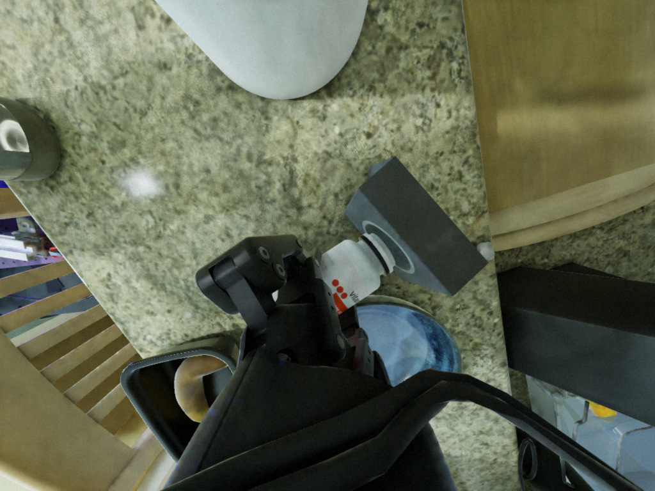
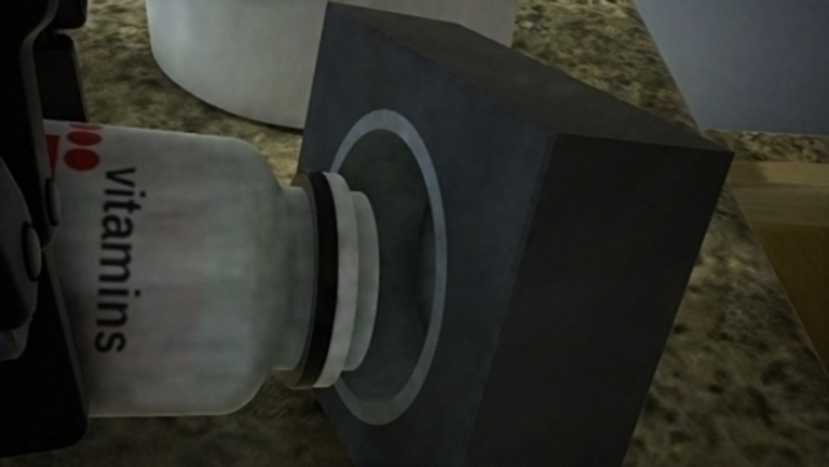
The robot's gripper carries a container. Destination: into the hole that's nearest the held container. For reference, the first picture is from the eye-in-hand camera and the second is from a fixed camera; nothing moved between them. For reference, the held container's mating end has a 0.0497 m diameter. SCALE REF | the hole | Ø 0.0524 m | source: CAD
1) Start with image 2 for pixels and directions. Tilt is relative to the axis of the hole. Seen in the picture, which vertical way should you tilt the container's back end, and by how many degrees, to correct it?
Down, 2°
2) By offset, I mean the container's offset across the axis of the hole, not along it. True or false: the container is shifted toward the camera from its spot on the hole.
False
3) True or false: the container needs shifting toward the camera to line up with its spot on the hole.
True
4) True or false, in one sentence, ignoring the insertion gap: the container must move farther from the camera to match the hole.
False, it must not move farther from the camera.
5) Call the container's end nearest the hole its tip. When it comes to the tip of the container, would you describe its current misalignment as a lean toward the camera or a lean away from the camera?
Toward
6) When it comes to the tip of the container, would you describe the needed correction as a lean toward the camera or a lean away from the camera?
Away
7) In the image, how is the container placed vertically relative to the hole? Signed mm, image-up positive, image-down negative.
-2.8 mm
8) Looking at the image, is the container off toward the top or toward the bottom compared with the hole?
It's off toward the bottom of the image.
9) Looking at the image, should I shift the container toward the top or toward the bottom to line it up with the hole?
Shift it toward the top of the image.
